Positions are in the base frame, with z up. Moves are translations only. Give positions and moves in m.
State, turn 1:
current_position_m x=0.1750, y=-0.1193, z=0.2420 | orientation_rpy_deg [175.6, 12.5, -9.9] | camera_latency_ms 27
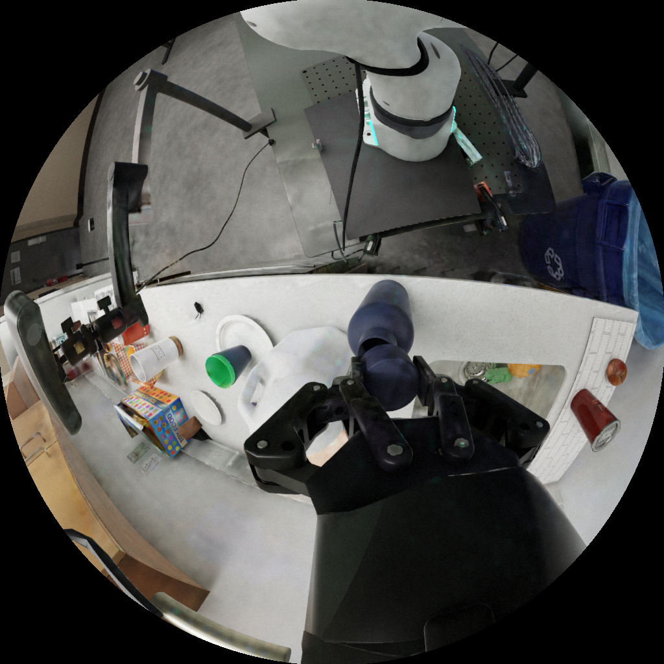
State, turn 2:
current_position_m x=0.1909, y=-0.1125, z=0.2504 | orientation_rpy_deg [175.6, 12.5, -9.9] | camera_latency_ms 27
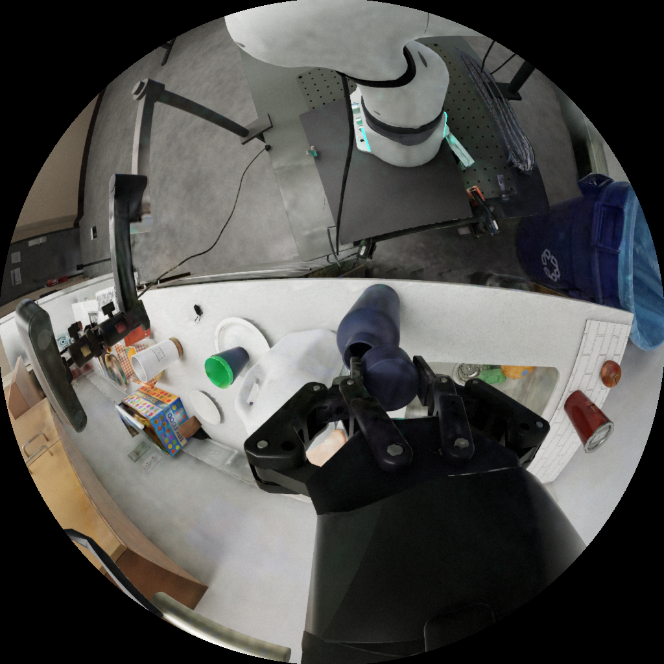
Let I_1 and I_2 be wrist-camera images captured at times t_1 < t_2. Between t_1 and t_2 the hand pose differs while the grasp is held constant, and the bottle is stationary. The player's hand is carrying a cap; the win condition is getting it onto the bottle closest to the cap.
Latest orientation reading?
[175.6, 12.5, -9.9]
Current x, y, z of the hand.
x=0.1909, y=-0.1125, z=0.2504
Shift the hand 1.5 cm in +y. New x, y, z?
x=0.1909, y=-0.0975, z=0.2504
